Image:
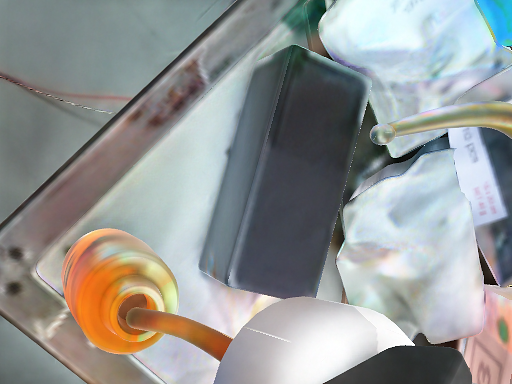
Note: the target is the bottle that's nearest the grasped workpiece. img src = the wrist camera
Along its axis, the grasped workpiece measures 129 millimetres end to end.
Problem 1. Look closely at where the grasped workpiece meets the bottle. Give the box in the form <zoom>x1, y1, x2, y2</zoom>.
<zoom>60, 240, 180, 360</zoom>
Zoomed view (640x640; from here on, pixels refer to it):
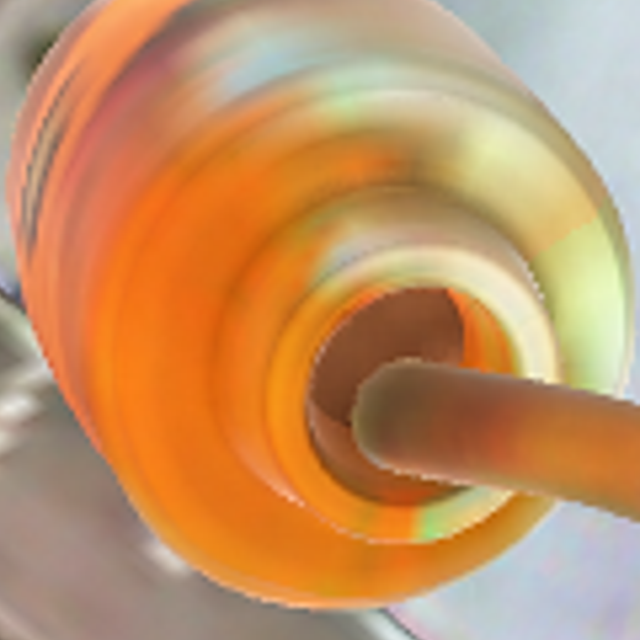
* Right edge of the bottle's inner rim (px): (525, 384)
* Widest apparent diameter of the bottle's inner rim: 225 px
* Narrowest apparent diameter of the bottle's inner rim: 202 px
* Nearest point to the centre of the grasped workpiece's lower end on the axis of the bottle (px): (466, 459)
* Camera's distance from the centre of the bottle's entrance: 20.0 cm
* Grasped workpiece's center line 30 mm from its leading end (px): (595, 494)

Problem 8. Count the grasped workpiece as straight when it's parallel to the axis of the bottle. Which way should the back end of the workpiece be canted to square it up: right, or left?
It should be canted left.

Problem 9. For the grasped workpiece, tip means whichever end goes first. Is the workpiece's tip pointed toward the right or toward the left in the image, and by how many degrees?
Toward the left, 10°
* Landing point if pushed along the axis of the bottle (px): (357, 350)
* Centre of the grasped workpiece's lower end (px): (400, 412)
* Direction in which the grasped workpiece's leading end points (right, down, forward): [-0.54, 0.06, 0.84]
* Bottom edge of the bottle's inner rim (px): (417, 502)

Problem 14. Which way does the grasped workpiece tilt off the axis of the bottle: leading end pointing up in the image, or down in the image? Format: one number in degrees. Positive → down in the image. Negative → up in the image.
4

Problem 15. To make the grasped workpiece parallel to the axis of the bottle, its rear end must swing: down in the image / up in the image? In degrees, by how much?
Down, 4°

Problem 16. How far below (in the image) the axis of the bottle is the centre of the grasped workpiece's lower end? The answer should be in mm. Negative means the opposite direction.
-3

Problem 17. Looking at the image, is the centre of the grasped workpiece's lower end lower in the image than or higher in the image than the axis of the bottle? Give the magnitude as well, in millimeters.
Higher, 3 mm
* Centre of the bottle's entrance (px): (417, 394)
